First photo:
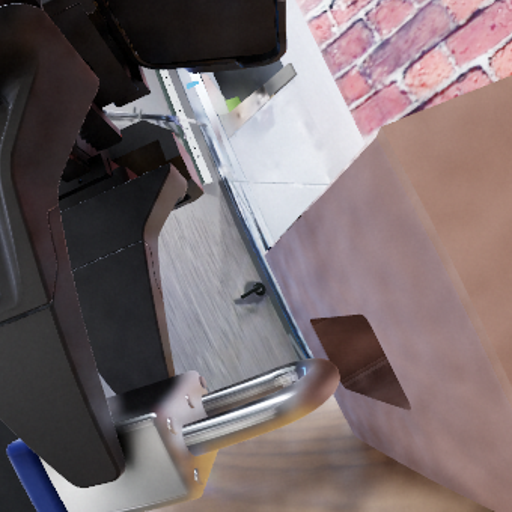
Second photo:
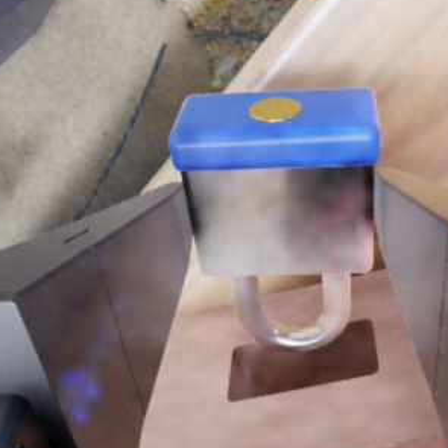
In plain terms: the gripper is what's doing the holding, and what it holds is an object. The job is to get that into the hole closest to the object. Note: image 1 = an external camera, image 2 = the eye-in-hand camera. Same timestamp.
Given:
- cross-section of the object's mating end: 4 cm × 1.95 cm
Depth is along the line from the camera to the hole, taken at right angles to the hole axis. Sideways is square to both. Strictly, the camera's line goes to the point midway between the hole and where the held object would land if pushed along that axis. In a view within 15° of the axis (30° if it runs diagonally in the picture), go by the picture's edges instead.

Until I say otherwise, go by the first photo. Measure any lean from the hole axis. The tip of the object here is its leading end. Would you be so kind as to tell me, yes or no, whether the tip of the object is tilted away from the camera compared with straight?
No
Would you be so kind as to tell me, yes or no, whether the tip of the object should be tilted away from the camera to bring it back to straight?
Yes
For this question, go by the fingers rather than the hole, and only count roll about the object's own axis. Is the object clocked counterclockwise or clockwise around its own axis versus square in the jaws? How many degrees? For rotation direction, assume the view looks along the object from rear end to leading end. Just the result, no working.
Clockwise, 4 degrees
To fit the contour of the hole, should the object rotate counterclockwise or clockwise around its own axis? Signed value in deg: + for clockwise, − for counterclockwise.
-3
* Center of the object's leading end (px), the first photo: [338, 369]
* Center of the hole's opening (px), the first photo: [352, 358]
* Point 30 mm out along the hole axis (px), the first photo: [228, 420]
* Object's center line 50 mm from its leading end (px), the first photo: [134, 442]
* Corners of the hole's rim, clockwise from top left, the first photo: [308, 319], [364, 313], [414, 412], [343, 387]
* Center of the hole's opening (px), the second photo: [301, 359]
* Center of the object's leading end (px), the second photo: [296, 347]
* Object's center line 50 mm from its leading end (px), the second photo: [282, 193]
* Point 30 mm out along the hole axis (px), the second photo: [268, 276]
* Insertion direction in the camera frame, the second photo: [0.28, 0.79, 0.55]
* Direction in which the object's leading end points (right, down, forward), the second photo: [0.07, 0.79, 0.61]
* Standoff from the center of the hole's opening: 4.0 mm
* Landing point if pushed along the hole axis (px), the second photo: [300, 358]
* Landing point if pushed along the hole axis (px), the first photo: [353, 360]
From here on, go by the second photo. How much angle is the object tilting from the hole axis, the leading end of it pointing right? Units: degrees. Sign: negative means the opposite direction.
-12
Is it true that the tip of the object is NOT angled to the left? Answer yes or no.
no
